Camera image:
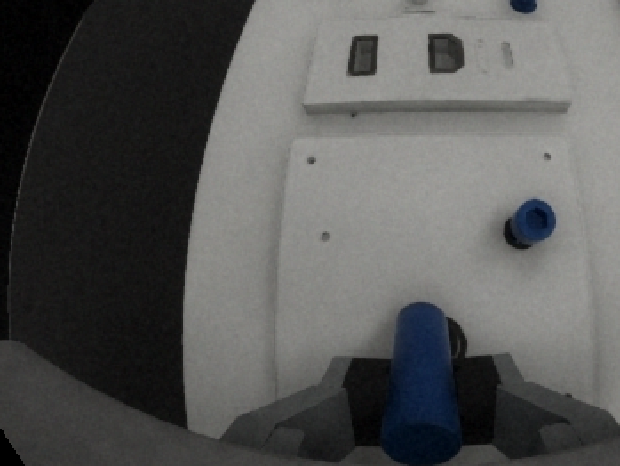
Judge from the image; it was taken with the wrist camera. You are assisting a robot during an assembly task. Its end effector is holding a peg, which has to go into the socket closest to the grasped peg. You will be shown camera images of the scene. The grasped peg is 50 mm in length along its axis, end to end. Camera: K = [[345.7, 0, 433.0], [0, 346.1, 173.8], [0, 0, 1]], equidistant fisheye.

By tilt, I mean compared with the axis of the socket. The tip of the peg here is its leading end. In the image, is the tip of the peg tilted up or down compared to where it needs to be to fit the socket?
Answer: up
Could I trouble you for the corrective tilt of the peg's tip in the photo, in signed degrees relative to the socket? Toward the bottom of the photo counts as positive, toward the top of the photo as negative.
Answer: +28°
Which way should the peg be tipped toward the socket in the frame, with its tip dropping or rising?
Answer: dropping
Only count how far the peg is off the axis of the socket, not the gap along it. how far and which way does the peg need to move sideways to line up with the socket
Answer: 4.1 mm right
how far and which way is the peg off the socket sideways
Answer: 4.1 mm left
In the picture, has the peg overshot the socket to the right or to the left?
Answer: It has overshot to the left.
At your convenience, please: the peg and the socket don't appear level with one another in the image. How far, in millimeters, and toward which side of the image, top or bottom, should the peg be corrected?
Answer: Toward the bottom, 8.2 mm
